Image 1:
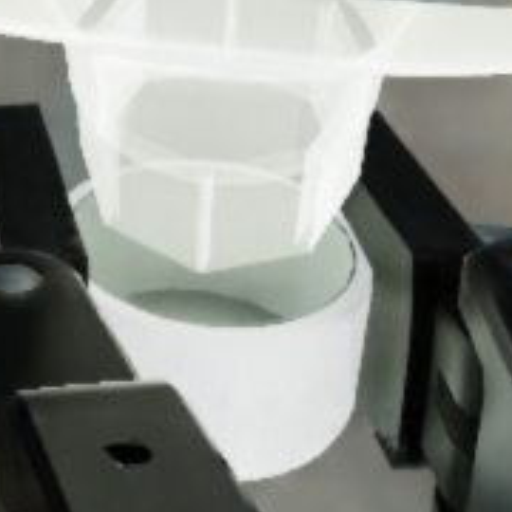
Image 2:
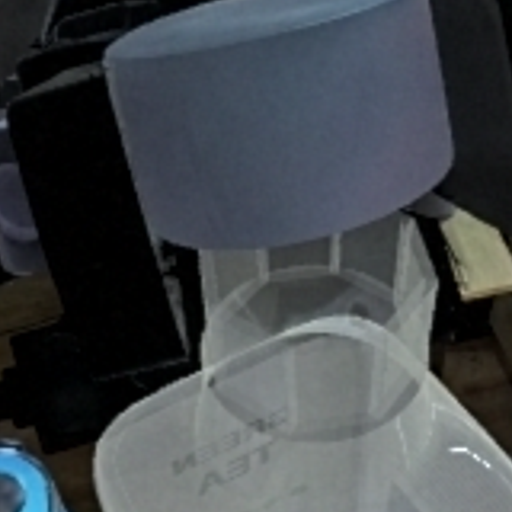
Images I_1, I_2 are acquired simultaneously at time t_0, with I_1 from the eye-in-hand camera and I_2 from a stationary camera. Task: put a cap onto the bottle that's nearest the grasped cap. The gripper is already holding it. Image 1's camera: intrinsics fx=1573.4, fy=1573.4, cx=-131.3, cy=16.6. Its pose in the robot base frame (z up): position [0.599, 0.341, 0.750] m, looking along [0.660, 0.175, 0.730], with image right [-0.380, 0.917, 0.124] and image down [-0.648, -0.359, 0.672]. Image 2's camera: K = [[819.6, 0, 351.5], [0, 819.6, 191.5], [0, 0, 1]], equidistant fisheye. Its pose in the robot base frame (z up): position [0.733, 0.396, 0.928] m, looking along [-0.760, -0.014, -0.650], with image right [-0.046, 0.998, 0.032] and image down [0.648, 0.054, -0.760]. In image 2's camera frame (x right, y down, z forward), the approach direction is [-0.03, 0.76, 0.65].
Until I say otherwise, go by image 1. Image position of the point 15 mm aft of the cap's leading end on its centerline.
[196, 367]

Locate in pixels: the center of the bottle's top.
[216, 158]

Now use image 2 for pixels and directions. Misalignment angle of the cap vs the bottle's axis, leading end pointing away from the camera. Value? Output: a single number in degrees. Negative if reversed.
-19

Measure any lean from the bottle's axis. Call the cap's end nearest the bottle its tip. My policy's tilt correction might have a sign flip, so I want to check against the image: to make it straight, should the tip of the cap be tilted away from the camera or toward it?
The tip should be tilted away from the camera.

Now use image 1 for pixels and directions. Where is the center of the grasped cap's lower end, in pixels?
[208, 240]

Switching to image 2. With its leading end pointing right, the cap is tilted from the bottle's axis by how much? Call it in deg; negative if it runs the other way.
12

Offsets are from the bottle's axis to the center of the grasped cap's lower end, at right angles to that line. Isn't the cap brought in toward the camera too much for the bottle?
No

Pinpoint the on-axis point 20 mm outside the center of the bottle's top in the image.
[316, 97]

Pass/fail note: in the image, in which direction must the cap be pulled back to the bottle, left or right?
Right

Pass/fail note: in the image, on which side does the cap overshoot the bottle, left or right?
Left

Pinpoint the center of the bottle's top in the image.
[315, 261]

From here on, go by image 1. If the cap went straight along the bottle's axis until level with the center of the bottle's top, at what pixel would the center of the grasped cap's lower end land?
[211, 183]

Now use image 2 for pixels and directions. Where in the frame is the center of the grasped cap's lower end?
[298, 177]

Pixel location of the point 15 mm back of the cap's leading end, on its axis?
[264, 26]

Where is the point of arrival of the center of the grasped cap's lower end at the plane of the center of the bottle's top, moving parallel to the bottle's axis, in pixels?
[299, 245]

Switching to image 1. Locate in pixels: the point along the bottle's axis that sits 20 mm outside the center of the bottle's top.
[209, 278]

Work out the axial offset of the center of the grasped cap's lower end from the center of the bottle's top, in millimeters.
9.1 mm
